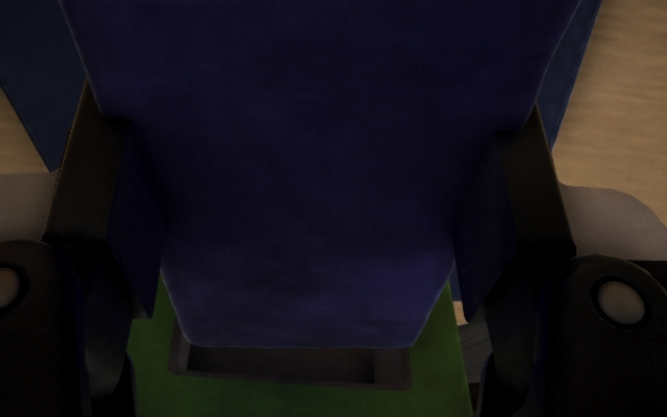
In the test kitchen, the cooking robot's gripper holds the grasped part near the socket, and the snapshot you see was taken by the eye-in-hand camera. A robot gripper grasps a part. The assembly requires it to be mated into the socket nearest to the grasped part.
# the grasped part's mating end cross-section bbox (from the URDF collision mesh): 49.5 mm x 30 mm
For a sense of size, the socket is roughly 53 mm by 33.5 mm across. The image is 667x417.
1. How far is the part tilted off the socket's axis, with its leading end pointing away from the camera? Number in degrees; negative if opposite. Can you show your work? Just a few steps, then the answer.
If it were straight, the part would be seen about 35° from end-on
It's seen about 27° from end-on
Its rear end leans 35 - 27 = 8° nearer to the camera, so its leading end points further from the camera
=> 8
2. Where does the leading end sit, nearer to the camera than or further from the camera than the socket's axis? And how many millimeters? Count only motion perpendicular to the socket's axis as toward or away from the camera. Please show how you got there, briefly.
Leading end at (302, 289), socket at (294, 315)
Gap along the axis ≈ 14.5 mm
Pushed straight in, it lands at (294, 322)
Its miss has a component of 6.6 px nearer to the camera
Scale that way ≈ 3.49 px/mm
Offset = 6.6 / 3.49 = 1.9 mm
=> Nearer, 1.9 mm
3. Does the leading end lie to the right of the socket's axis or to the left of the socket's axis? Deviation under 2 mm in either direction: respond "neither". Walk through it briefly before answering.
Leading end at (302, 289), socket at (294, 315)
Gap along the axis ≈ 14.5 mm
Pushed straight in, it lands at (294, 322)
Its miss has a component of 1.6 px to the right
Scale that way ≈ 4.02 px/mm
Offset = 1.6 / 4.02 = 0.4 mm
=> neither
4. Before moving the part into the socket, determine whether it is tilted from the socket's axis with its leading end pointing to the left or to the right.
Right
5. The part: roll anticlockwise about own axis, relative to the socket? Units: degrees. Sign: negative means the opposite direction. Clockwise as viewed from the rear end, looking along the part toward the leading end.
1
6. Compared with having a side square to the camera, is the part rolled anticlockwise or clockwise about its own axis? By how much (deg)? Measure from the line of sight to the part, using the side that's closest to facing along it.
Anticlockwise, 2 degrees
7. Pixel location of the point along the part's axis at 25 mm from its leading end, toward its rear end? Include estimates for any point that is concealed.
(305, 229)
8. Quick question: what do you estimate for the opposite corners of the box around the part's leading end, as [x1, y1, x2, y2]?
[194, 233, 406, 351]
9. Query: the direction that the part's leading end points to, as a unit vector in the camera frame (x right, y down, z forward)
[-0.07, 0.58, 0.81]
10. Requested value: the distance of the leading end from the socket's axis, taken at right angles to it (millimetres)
1.9 mm
